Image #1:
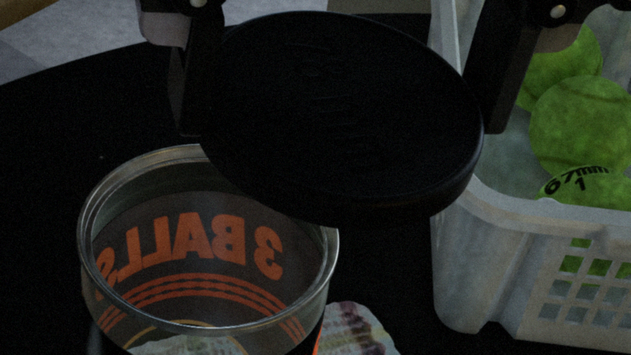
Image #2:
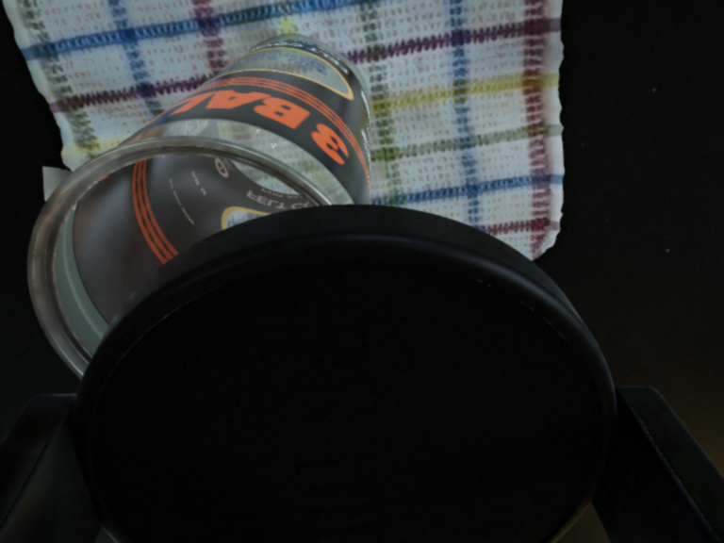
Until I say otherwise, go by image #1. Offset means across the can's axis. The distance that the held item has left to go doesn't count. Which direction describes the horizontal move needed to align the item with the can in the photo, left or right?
Left

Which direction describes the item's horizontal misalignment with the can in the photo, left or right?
Right

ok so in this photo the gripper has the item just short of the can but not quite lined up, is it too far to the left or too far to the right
too far to the right

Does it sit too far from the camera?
Yes.

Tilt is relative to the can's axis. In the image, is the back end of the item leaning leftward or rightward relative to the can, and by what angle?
Rightward, 4.3°

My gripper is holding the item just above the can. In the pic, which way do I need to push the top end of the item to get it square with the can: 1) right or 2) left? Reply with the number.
2

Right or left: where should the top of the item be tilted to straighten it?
left
